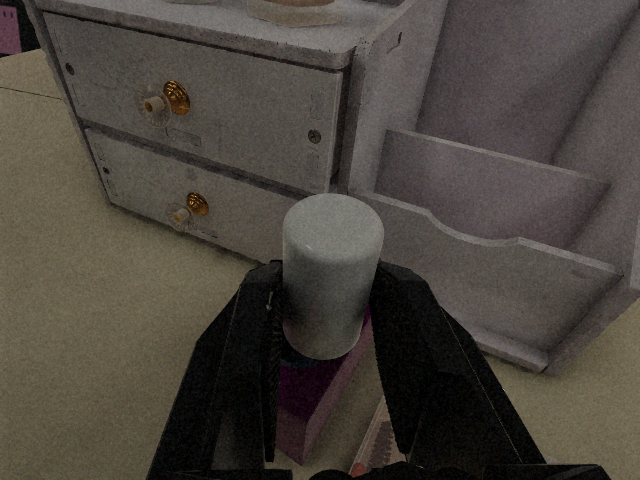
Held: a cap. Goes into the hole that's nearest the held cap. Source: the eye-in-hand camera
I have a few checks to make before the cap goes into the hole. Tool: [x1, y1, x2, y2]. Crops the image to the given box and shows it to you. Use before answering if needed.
[120, 120, 480, 480]
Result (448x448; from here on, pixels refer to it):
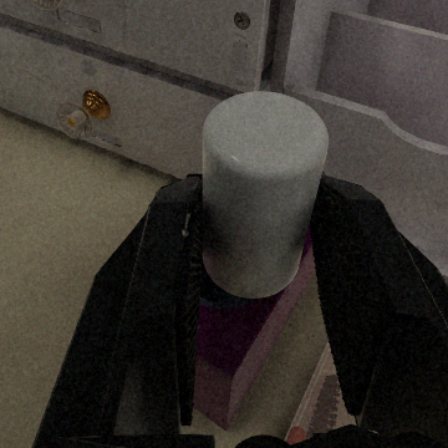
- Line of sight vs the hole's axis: 34°
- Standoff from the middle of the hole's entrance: 0.0164 m

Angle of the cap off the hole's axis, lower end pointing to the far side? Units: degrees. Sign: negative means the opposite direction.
3

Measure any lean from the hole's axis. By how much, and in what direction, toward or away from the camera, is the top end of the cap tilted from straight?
3° toward the camera
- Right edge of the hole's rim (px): [268, 265]
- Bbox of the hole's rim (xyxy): [180, 226, 268, 303]

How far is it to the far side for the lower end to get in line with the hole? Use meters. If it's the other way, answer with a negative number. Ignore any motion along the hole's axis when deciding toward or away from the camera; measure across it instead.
0.0079
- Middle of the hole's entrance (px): [224, 262]
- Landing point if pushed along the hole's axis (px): [246, 288]
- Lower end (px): [251, 253]
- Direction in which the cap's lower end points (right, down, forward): [-0.06, 0.71, 0.70]

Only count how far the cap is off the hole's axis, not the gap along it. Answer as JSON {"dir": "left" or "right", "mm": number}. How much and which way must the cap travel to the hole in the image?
{"dir": "left", "mm": 6.9}

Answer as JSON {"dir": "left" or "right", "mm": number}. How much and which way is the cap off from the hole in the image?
{"dir": "right", "mm": 6.9}
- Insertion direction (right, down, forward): [-0.07, 0.75, 0.66]
